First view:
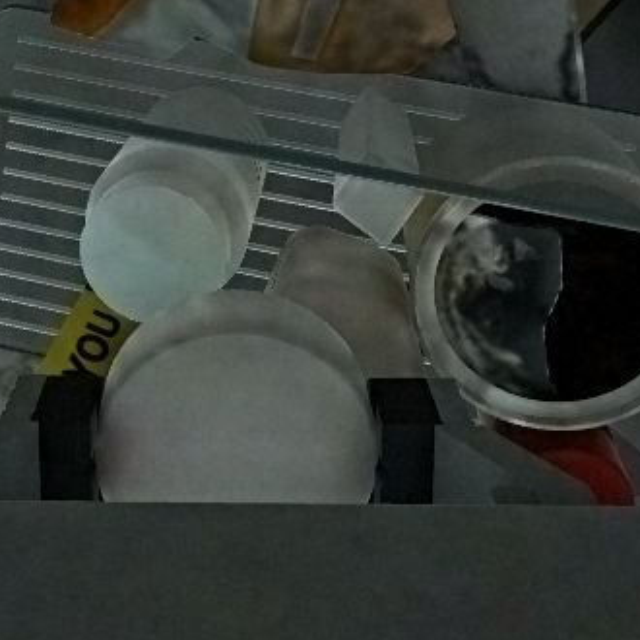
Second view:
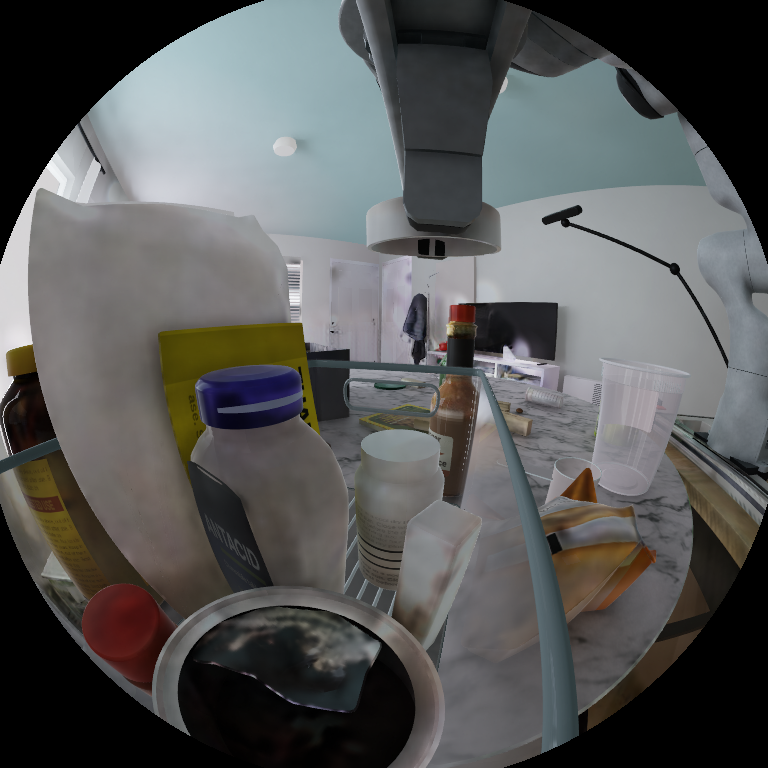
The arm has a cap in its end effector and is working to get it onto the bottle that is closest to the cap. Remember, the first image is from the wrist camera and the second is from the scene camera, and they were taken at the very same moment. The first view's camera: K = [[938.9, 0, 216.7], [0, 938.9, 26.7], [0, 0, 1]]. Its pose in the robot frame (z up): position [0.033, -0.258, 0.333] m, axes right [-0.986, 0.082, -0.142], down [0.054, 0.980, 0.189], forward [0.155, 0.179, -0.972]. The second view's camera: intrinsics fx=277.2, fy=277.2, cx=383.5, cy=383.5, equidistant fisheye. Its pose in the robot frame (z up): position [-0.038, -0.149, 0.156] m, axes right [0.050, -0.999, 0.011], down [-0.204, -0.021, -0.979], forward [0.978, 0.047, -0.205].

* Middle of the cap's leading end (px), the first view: (235, 411)
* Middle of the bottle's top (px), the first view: (151, 255)
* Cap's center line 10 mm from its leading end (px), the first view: (235, 447)
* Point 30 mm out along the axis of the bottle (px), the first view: (125, 308)
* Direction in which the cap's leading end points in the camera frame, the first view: [0.01, -0.20, 0.98]
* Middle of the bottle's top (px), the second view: (400, 443)
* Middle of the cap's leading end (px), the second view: (434, 248)
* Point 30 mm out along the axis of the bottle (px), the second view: (402, 386)
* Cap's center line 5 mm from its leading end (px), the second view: (433, 235)
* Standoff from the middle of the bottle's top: 87 mm
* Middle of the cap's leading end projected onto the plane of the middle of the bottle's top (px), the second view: (425, 478)
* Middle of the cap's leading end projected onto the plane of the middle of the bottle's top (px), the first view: (275, 219)
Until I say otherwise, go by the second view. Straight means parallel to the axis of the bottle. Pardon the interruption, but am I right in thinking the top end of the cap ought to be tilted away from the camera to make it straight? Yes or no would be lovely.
Yes
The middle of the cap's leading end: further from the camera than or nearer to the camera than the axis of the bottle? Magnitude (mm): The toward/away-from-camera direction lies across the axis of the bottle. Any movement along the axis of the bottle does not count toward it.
34 mm nearer
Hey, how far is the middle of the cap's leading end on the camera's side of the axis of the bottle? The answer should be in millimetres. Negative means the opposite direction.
34
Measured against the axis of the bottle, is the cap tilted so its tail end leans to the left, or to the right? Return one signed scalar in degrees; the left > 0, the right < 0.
1
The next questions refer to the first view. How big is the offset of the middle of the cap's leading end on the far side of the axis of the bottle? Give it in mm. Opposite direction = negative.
-23
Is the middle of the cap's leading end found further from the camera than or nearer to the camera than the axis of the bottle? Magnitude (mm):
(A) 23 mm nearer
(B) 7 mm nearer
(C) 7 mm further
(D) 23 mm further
A
